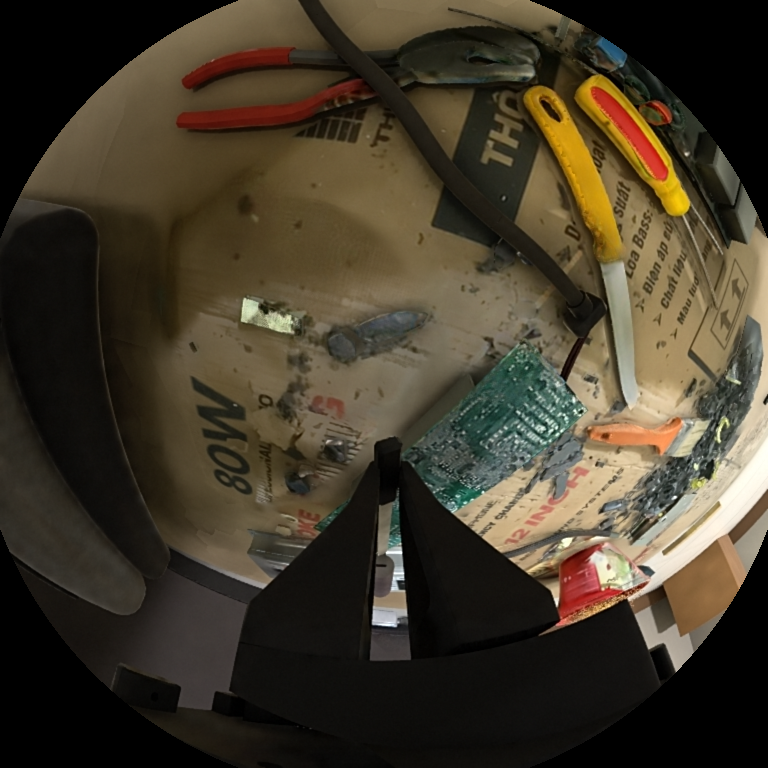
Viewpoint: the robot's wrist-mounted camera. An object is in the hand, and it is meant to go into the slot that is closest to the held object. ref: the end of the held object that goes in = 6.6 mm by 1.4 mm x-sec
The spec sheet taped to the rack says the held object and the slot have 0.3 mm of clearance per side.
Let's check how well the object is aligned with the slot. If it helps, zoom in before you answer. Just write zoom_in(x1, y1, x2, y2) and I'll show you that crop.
zoom_in(340, 500, 440, 600)
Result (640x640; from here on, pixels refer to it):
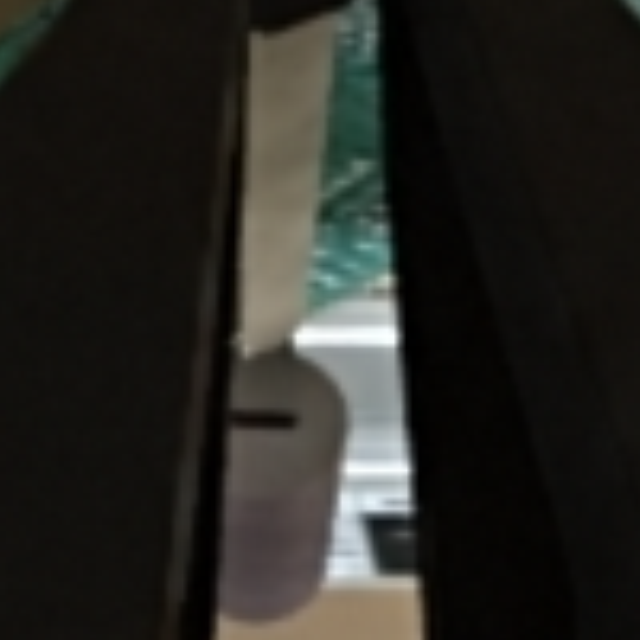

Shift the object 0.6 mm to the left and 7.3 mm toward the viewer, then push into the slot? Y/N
No. Swing the object's tail end 5° away from the viewer, pivoting on its leading end. Roll it 28° clockwise, as seen from its tail end. Then make that move, and slide it straight in.
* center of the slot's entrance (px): (261, 420)
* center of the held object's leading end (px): (270, 346)
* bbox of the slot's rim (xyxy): [223, 408, 298, 431]
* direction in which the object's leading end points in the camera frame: [-0.02, 0.80, 0.60]
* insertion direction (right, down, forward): [-0.02, 0.85, 0.52]
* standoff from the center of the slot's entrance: 3.0 mm
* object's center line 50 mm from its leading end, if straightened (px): (281, 95)
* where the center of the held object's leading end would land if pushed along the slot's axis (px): (269, 357)
